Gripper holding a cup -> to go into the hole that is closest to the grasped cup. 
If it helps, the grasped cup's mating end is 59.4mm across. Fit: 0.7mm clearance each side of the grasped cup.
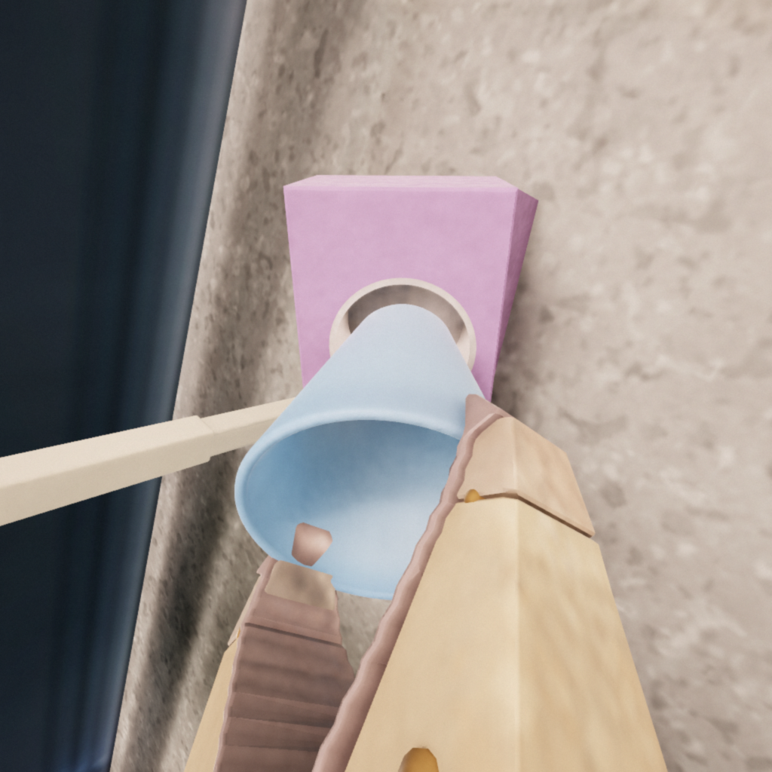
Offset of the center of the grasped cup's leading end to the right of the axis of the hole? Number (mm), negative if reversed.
+0.6
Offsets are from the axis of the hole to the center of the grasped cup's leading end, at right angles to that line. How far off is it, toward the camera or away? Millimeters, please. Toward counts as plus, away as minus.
+5.1 mm
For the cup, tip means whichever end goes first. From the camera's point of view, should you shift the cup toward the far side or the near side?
The far side
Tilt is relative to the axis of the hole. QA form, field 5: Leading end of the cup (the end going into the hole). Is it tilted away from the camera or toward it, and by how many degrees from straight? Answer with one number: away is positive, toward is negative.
-9°
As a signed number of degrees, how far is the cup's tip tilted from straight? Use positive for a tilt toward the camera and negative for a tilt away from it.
+9°
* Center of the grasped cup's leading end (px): (403, 345)
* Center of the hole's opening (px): (401, 350)
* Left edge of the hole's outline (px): (335, 343)
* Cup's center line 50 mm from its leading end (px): (393, 422)
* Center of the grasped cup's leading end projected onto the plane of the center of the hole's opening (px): (404, 340)
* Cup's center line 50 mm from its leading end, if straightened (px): (397, 403)
